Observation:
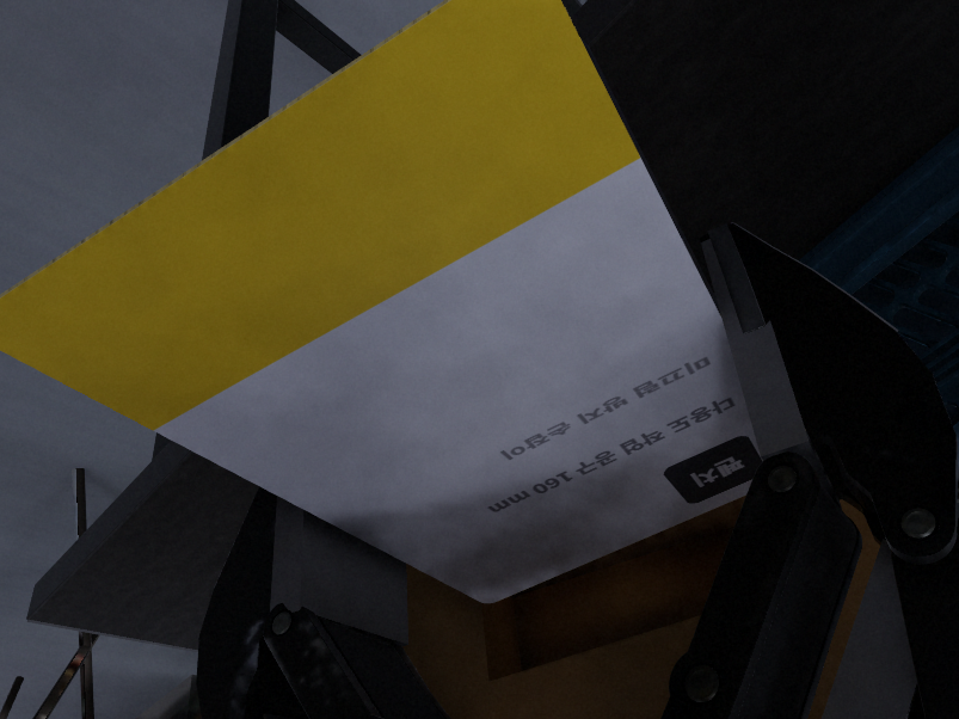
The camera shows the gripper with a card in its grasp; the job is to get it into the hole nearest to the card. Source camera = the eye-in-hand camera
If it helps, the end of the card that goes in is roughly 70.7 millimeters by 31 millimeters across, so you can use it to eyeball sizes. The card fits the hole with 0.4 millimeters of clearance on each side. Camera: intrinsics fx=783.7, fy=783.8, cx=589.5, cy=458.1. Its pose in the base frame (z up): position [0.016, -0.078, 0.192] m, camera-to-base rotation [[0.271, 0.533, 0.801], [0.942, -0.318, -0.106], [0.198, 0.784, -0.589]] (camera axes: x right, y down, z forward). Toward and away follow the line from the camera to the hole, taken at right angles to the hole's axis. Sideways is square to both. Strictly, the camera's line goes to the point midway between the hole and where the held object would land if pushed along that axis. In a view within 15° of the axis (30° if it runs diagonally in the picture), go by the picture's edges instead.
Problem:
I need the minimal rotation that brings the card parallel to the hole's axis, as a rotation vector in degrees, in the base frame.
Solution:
[0, -3, -10]
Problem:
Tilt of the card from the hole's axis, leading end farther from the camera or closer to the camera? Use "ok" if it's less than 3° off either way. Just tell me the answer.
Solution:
ok
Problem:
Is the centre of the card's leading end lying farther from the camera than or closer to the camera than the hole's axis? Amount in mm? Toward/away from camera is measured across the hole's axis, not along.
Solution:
Farther, 8 mm
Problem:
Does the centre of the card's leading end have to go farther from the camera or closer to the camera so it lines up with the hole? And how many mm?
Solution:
Closer, 8 mm
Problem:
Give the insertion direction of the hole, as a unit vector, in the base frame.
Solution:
[1.00, 0.00, 0.00]
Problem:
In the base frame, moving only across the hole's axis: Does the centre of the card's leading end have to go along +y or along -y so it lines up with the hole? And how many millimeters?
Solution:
-y, 6 mm
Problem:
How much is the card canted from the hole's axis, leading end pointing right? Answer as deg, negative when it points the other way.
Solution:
11
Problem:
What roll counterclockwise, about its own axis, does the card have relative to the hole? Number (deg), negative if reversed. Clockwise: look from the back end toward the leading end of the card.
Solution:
0
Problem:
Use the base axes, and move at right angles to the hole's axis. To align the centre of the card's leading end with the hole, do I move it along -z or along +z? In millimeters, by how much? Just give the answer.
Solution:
+z, 9 mm
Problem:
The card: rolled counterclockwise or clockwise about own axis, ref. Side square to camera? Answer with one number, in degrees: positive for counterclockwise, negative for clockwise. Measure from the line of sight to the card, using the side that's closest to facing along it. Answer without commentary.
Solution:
-25
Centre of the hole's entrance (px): [624, 571]
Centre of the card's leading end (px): [616, 481]
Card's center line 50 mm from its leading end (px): [493, 357]
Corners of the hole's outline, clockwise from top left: [473, 559], [751, 467], [799, 585], [488, 681]
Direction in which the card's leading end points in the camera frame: [0.43, 0.43, 0.80]
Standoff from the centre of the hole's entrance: 23 mm
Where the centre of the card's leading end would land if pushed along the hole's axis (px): [640, 530]
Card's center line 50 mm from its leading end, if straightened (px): [541, 323]
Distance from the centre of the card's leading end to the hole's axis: 11 mm
